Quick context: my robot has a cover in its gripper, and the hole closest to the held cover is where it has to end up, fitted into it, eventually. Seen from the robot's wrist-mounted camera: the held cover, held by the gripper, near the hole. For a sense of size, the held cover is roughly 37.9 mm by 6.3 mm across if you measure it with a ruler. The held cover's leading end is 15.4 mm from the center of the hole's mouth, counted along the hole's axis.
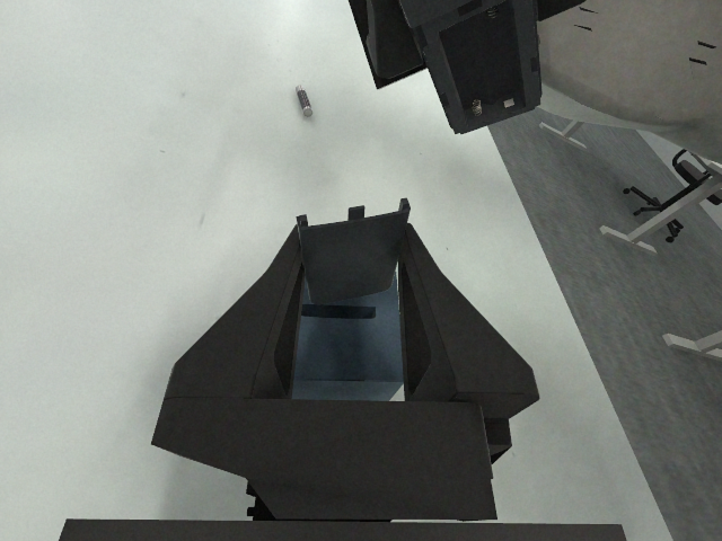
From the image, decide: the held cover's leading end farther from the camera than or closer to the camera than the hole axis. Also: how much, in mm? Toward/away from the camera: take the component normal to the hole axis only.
3 mm farther
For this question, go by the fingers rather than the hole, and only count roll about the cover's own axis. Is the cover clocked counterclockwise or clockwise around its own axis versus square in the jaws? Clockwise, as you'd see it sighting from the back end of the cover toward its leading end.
Counterclockwise
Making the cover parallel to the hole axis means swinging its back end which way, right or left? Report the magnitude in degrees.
4° right
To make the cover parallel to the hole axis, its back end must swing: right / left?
Right
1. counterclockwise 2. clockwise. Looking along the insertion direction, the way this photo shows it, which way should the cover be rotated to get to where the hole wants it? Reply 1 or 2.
2
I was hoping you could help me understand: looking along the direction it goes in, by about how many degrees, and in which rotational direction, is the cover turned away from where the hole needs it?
13° counterclockwise
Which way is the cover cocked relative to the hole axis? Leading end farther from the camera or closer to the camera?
Farther
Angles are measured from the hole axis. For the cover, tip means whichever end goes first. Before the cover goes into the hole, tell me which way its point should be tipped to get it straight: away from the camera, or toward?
Toward
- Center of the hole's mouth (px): [336, 311]
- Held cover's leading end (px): [350, 294]
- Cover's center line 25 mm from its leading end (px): [352, 265]
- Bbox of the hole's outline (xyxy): [296, 303, 375, 318]
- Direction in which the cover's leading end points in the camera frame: [-0.05, 0.51, 0.86]
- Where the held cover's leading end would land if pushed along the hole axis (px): [347, 308]
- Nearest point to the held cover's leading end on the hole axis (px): [339, 297]
